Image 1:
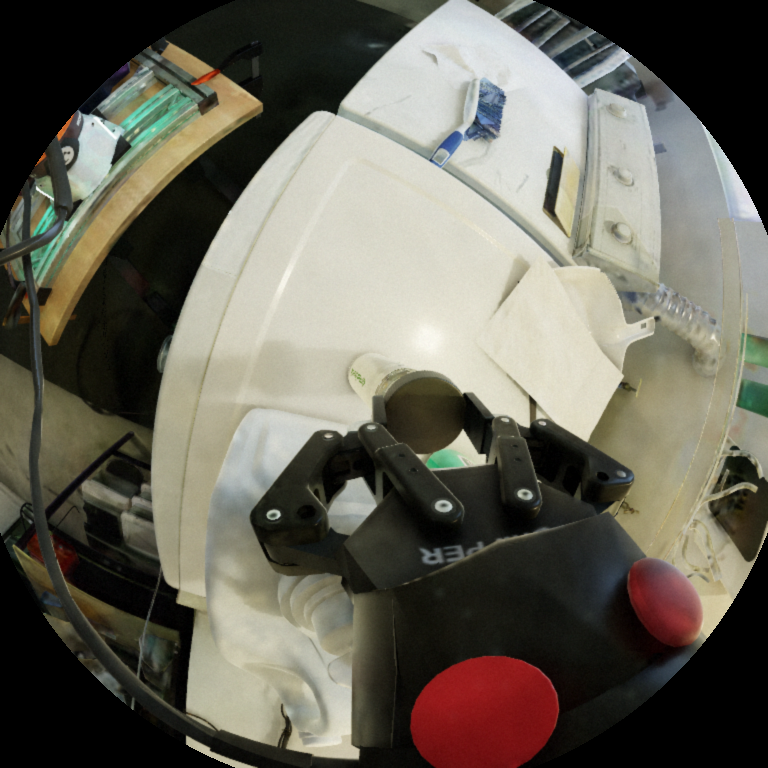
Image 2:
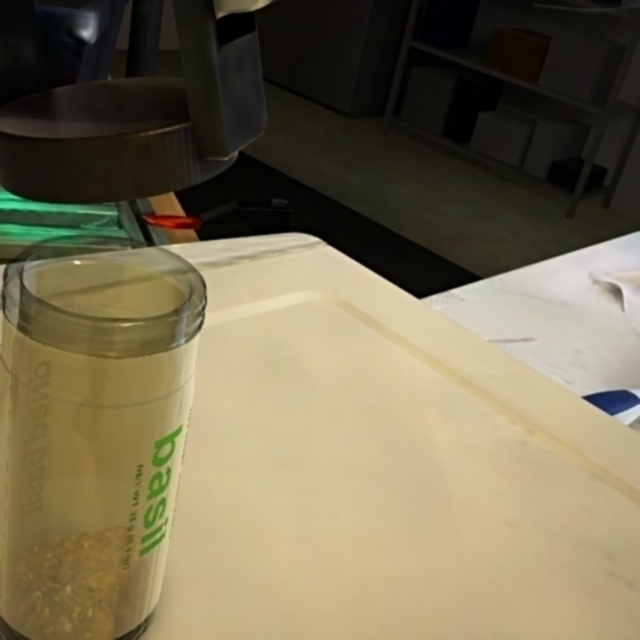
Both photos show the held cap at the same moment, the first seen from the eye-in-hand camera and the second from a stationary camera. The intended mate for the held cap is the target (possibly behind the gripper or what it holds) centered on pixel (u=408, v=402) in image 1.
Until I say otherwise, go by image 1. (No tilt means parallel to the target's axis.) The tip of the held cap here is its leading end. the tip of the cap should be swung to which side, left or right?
left
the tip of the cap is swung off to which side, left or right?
right
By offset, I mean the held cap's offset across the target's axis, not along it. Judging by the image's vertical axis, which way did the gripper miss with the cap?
Up
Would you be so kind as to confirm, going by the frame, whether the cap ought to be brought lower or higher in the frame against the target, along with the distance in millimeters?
Lower, 2.9 mm
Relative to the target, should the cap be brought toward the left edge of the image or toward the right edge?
It should be brought toward the right edge.
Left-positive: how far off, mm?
1.6 mm
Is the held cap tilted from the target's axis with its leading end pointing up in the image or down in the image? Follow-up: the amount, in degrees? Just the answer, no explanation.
up, 6.0 deg
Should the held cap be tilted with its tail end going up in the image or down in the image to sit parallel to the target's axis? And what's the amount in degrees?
up, 6.0 deg
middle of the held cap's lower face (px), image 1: (422, 409)
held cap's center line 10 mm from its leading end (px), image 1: (425, 416)
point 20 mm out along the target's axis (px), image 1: (420, 410)
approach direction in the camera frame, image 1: [-0.31, -0.22, 0.93]
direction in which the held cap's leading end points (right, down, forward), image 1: [-0.08, -0.33, 0.94]
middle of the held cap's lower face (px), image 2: (121, 163)
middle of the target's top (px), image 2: (109, 274)
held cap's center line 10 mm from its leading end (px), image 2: (113, 117)
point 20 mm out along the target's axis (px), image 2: (117, 193)
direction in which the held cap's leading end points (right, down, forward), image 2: [0.05, 0.88, 0.48]
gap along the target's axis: 25.8 mm
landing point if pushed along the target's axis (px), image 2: (110, 268)
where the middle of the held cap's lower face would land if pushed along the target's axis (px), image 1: (406, 398)
